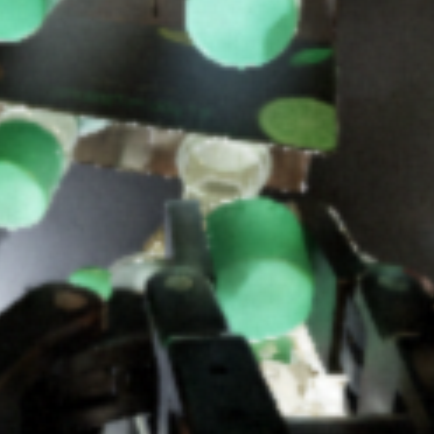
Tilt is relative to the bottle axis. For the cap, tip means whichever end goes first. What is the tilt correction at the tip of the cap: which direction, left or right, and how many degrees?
Right, 10°

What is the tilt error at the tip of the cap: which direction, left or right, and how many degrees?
Left, 10°

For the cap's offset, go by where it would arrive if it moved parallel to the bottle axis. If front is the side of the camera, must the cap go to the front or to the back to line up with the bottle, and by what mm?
To the back, 9.2 mm.

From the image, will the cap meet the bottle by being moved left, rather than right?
Yes
